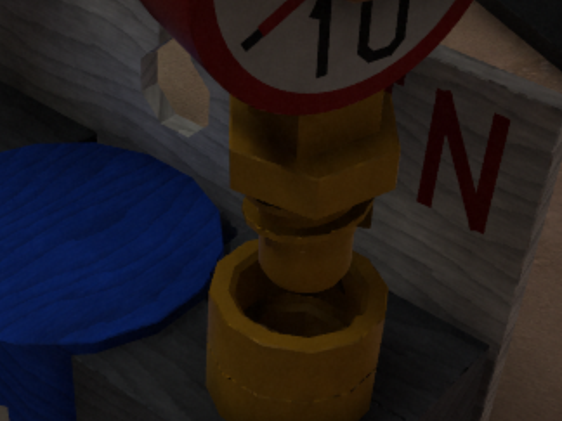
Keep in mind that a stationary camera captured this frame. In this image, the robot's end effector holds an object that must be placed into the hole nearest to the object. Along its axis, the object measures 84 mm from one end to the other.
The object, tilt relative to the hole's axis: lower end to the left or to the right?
Right
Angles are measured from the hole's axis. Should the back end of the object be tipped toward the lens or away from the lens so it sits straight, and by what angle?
Away from the lens, 4°
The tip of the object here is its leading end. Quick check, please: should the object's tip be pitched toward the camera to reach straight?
Yes
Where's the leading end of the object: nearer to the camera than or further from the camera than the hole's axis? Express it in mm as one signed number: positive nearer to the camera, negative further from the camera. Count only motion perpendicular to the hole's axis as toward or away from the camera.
-0.4
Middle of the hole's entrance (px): (299, 288)
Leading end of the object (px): (304, 265)
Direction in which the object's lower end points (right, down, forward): [-0.01, 0.71, 0.70]
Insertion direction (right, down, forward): [-0.05, 0.75, 0.66]
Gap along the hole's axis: 4.7 mm
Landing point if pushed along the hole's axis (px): (301, 286)
